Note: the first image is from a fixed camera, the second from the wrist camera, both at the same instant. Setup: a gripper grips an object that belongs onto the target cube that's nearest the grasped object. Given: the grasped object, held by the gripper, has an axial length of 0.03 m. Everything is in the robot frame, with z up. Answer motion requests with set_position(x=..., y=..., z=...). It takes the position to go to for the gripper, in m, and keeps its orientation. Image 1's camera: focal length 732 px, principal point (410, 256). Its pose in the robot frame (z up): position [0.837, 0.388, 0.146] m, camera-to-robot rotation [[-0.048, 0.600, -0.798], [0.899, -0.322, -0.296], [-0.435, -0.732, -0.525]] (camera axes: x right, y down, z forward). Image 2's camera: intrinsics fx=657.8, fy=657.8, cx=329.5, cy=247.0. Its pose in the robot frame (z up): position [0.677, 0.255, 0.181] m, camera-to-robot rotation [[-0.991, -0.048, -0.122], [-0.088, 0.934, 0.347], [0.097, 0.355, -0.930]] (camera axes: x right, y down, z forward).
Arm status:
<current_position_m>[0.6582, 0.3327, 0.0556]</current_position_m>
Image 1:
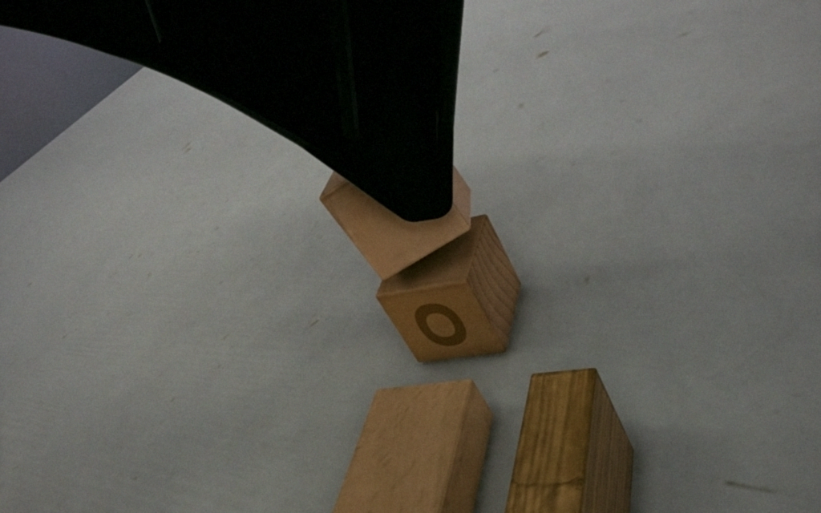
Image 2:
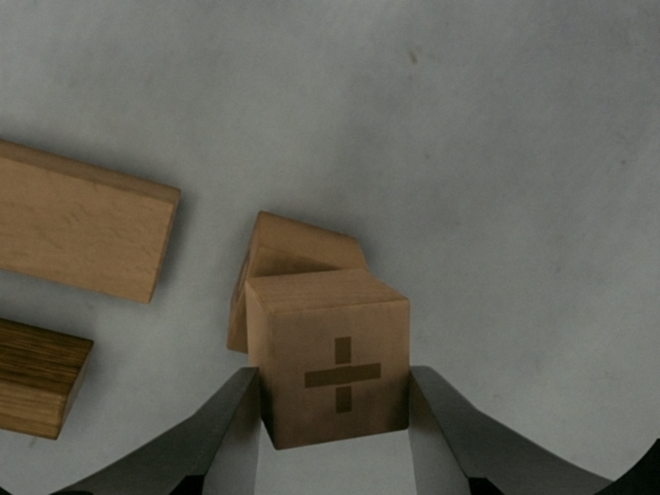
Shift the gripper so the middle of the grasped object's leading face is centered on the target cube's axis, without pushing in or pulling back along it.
set_position(x=0.6601, y=0.3309, z=0.0556)
